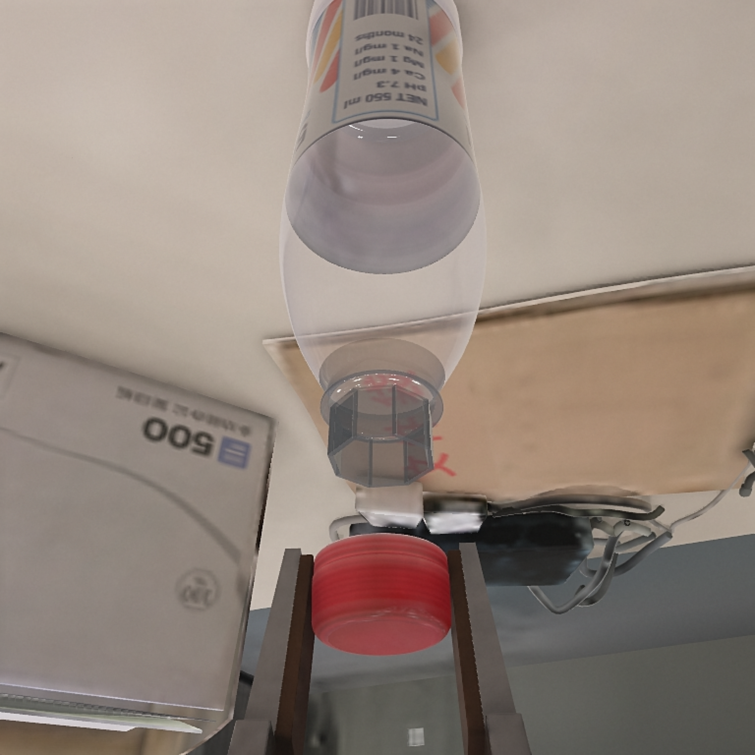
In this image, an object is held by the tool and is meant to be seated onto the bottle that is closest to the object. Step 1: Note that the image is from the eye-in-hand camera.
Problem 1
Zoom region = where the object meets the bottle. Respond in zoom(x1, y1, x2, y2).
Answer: zoom(230, 375, 610, 755)
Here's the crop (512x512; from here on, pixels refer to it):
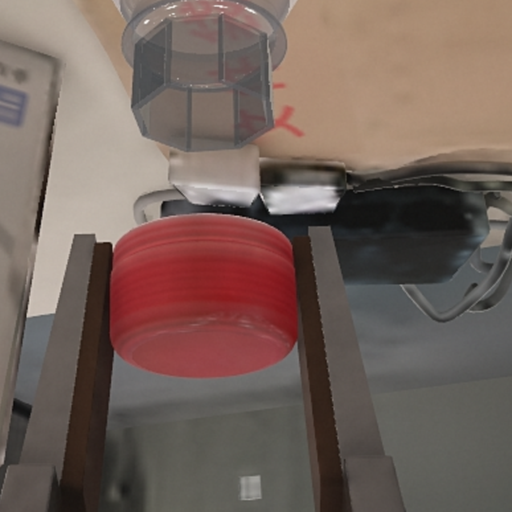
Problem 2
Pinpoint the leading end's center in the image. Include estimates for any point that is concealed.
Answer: (203, 251)
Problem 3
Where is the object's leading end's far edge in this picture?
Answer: (202, 284)
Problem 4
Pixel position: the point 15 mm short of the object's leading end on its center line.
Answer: (204, 336)
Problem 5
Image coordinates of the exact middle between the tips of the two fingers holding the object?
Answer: (203, 268)
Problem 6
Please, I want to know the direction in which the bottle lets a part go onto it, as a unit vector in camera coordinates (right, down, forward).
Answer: [0.01, -0.79, 0.61]
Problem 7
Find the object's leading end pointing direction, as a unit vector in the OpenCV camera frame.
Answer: [-0.01, -0.79, 0.61]
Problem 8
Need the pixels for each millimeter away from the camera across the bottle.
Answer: 2.8
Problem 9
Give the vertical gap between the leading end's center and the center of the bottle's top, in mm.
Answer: 21.2 mm
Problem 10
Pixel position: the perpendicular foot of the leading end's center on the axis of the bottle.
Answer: (203, 226)
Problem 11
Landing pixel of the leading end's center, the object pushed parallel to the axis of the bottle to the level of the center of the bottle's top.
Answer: (203, 145)
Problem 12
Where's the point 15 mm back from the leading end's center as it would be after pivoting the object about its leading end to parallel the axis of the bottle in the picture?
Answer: (202, 336)
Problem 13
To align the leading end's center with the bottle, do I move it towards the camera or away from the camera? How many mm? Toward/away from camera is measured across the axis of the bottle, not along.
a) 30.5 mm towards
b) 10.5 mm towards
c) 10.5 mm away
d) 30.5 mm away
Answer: b
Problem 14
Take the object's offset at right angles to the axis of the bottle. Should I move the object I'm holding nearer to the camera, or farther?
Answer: I should move it nearer.
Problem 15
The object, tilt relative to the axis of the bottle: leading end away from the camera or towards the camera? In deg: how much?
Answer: 0 degrees
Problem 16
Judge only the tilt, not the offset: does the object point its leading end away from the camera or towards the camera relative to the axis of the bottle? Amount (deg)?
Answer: 0 degrees
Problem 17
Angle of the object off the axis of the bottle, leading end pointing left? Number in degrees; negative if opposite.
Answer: 1
